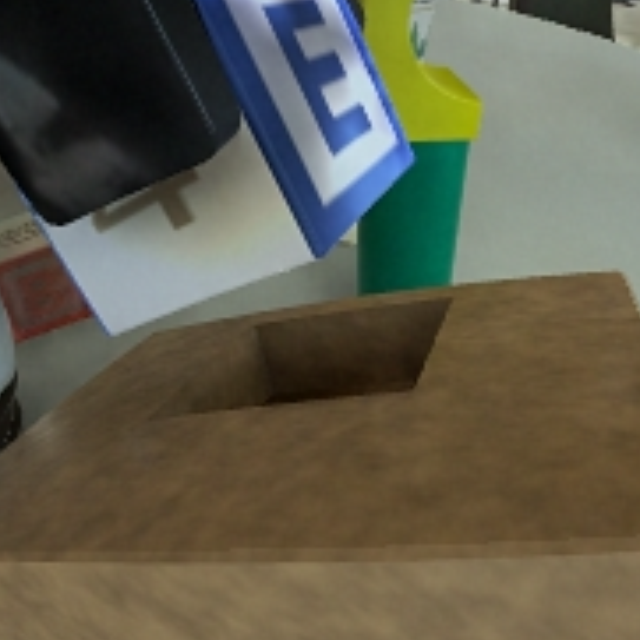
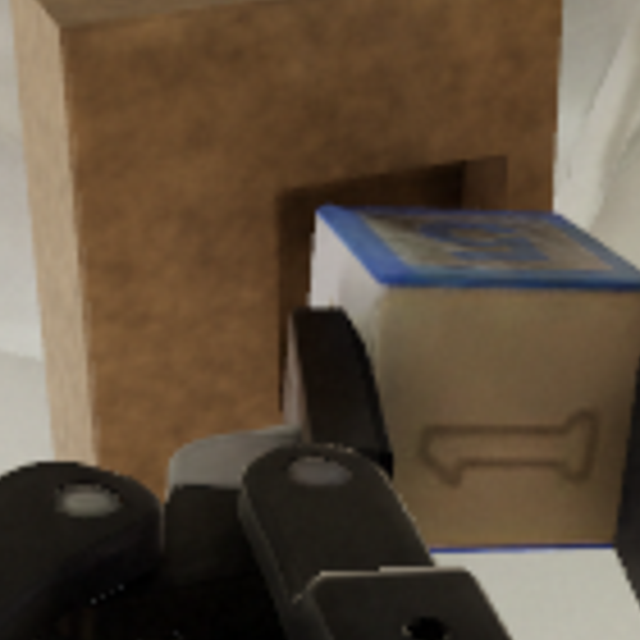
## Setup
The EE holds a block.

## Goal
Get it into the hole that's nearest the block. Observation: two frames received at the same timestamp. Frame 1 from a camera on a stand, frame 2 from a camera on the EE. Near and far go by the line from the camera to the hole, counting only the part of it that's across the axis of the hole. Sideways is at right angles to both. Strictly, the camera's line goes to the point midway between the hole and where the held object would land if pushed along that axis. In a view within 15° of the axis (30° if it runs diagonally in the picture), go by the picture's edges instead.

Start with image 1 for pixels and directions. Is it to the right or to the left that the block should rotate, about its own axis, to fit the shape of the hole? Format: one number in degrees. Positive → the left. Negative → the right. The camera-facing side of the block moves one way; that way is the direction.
-8
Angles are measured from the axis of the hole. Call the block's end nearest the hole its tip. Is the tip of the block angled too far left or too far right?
Too far right
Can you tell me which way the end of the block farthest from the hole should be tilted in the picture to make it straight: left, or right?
Right
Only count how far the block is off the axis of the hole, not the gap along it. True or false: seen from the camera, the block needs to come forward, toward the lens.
False
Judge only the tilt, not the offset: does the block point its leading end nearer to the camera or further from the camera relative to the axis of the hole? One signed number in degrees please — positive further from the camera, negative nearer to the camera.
4
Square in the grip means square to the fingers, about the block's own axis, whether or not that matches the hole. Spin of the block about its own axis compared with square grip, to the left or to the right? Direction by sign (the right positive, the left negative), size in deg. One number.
-1
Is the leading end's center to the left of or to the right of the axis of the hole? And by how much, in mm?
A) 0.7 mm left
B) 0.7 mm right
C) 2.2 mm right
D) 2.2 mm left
D
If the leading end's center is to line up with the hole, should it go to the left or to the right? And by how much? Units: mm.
2.2 mm right
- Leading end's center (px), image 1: (266, 240)
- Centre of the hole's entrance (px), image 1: (312, 349)
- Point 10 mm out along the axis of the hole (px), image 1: (293, 272)
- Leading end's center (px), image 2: (428, 330)
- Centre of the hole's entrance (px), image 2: (393, 285)
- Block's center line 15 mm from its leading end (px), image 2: (465, 372)
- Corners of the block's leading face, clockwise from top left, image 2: (315, 203), (560, 211), (530, 447), (295, 448)
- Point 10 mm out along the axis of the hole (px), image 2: (426, 320)
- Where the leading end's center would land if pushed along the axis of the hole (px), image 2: (379, 277)
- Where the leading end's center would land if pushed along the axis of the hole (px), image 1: (296, 357)
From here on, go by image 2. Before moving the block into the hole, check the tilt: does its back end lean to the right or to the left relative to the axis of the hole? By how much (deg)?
1 degree left
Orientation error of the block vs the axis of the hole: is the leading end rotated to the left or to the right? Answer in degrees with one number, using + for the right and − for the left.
1
